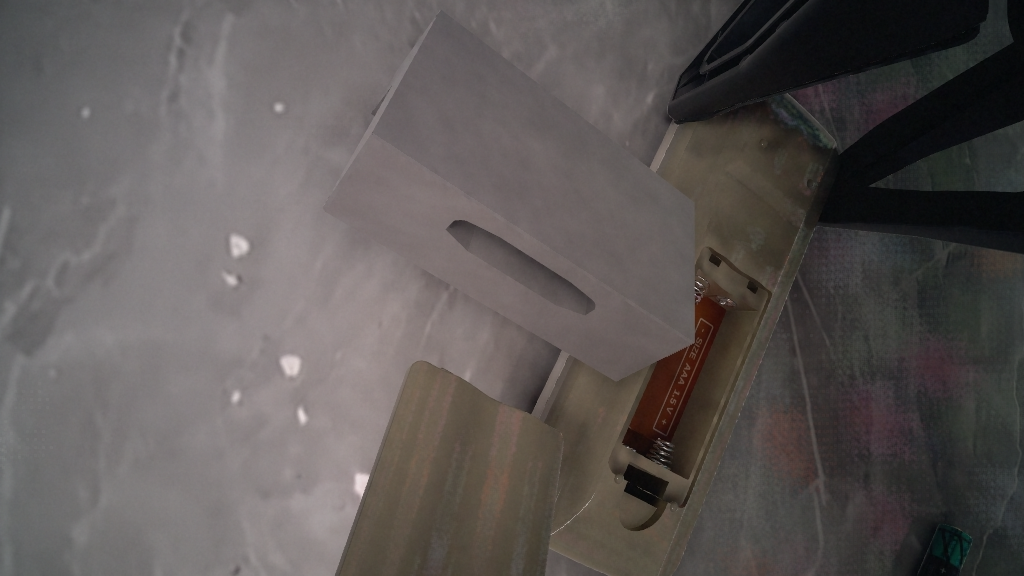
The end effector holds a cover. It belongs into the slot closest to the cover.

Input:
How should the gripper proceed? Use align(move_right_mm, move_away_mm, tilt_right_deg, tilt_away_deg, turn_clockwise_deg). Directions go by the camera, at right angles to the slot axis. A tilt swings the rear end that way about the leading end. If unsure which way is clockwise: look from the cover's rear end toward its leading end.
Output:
align(0.3, -0.3, 0, 1, 0)
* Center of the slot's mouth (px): (524, 269)
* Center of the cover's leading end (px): (493, 391)
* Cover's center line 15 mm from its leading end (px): (468, 498)
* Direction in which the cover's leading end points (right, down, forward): [0.18, -0.75, 0.64]
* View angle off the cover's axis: 59.8°
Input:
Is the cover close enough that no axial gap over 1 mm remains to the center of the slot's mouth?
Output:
No
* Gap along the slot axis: 22.2 mm
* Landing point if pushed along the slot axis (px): (522, 270)
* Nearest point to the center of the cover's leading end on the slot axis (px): (495, 390)
